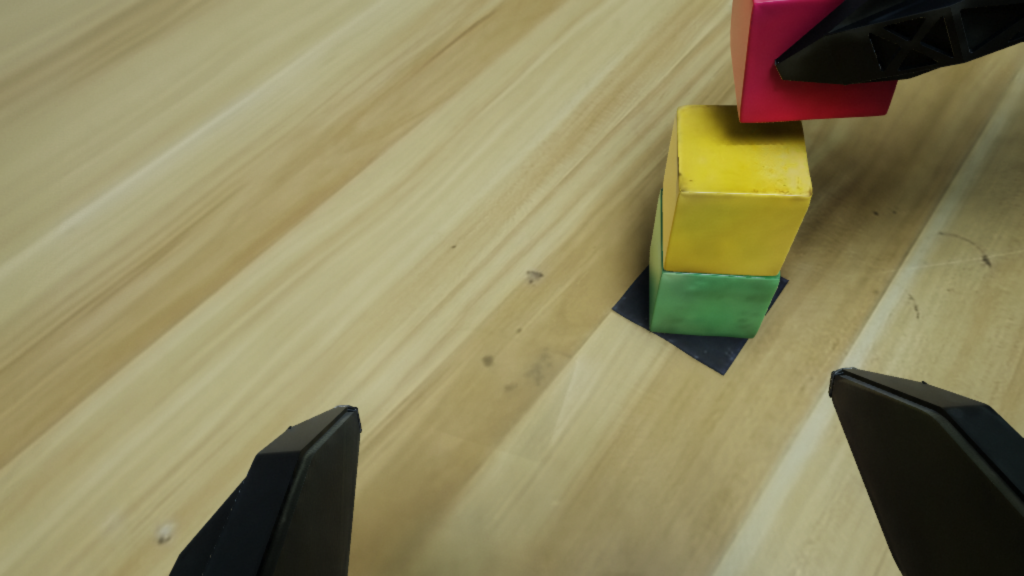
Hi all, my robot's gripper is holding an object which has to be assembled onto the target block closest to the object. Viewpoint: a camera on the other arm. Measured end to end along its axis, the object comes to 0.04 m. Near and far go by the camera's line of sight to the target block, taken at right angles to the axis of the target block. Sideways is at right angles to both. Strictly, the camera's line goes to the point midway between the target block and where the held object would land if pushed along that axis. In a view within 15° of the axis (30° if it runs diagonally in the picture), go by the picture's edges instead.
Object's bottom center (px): [802, 76]
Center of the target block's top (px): [741, 146]
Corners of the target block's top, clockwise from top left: [674, 102], [799, 105], [817, 197], [679, 192]
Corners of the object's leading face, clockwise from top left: [728, 41], [861, 30], [886, 117], [738, 125]
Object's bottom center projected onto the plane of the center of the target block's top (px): [790, 110]
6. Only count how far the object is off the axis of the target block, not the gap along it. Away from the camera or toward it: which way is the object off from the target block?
away
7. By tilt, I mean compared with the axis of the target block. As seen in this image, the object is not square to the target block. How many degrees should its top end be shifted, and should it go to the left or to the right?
7 degrees, to the right
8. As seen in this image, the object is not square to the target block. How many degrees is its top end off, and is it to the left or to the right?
7 degrees, to the left
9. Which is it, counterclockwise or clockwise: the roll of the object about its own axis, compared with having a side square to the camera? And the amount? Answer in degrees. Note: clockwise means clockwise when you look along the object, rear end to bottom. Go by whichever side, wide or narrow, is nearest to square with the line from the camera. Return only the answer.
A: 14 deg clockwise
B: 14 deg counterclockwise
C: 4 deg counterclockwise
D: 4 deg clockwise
B
